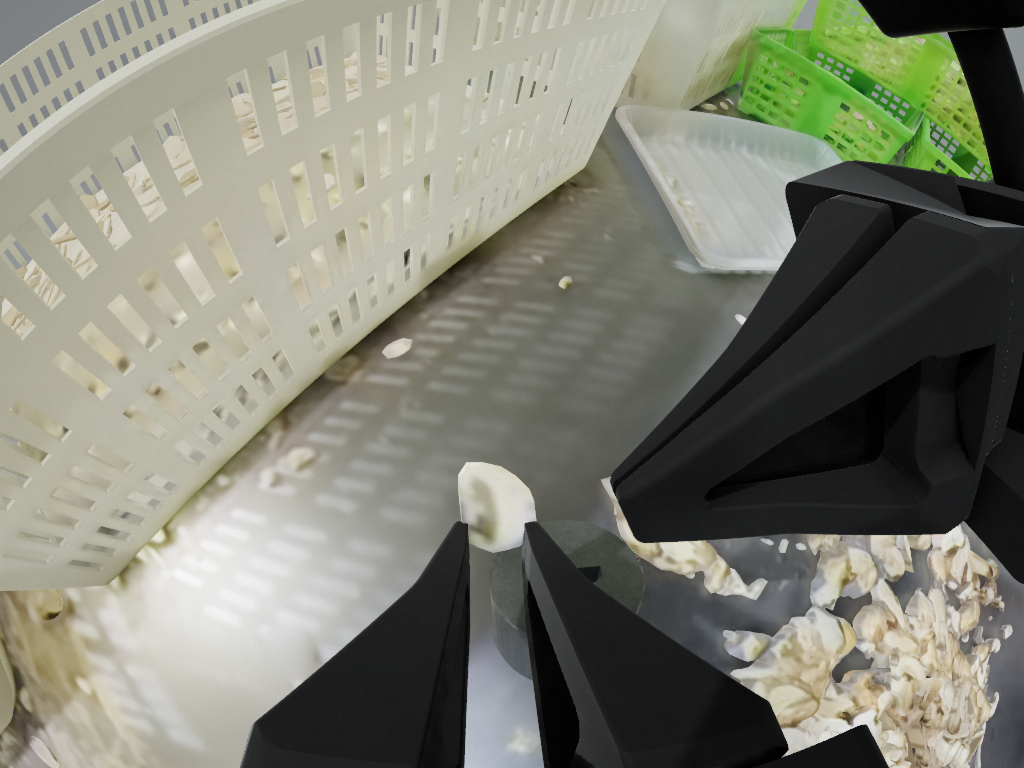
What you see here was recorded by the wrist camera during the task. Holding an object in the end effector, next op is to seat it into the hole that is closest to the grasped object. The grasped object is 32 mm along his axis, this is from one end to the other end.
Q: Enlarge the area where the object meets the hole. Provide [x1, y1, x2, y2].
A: [330, 390, 670, 730]
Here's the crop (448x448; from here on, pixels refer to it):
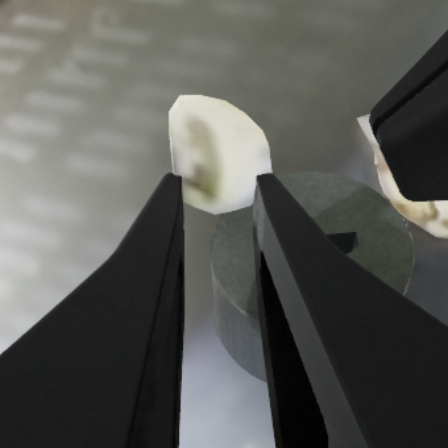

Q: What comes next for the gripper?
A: Swing the object's tail end 6.5 degrees right and 2.5 degrees away from the camera, pivoting on its leading end. Move the object 18.2 mm right and 12.4 mm away from the camera. Then push it straight in.

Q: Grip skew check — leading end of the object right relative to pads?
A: Yes
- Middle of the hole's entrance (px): (313, 246)
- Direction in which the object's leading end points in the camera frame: [0.12, 0.82, 0.57]
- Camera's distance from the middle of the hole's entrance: 15.3 cm
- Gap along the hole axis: 29.6 mm
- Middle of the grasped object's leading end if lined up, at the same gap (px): (324, 166)
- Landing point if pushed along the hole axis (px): (232, 285)
